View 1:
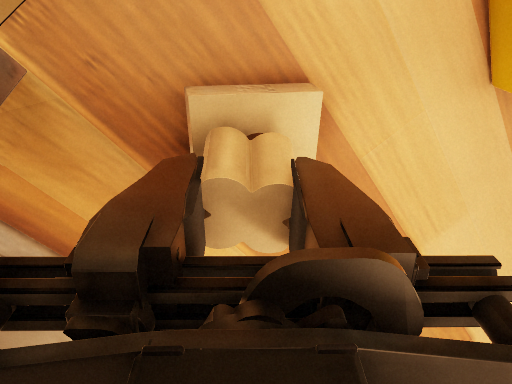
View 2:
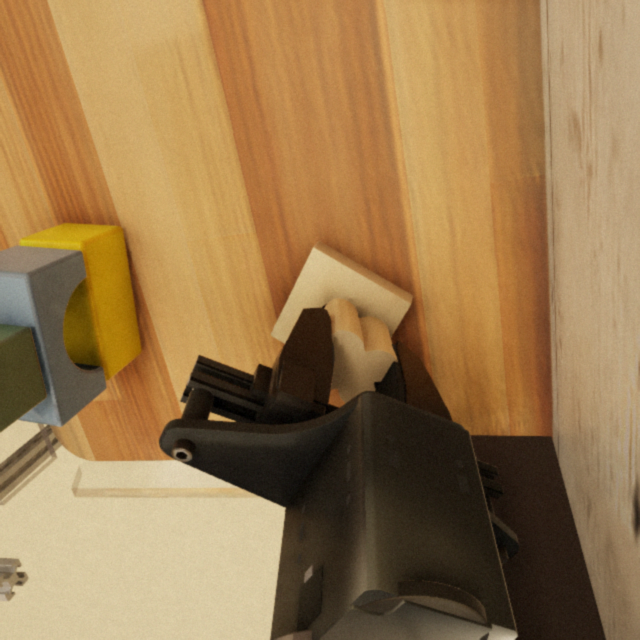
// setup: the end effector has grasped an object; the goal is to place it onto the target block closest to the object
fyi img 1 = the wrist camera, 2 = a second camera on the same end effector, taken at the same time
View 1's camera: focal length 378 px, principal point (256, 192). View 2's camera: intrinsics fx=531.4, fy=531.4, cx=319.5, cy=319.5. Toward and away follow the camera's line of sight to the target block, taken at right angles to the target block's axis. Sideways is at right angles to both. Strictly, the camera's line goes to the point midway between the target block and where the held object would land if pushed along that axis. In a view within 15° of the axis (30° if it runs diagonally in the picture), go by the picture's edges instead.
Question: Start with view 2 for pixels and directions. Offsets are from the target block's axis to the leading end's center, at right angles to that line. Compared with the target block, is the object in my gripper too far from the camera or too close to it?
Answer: It's too far from the camera.

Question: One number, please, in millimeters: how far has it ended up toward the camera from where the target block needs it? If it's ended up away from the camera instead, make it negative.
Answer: -1.0 mm

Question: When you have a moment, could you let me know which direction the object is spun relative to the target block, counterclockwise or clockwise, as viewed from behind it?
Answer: Clockwise

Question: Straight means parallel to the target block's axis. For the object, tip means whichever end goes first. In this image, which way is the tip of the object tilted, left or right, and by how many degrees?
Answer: Left, 15 degrees

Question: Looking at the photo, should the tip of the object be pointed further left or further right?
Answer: It should be pointed further right.

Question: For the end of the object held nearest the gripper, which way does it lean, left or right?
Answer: right

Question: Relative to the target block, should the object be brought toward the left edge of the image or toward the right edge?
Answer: It should be brought toward the left edge.

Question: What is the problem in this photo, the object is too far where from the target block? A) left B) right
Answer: B

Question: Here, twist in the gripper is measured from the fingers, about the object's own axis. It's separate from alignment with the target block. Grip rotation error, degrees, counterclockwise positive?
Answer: -7°

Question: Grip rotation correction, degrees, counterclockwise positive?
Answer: +7°

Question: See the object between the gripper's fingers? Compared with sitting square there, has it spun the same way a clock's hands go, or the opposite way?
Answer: It has spun the same way as a clock's hands, by 7°.
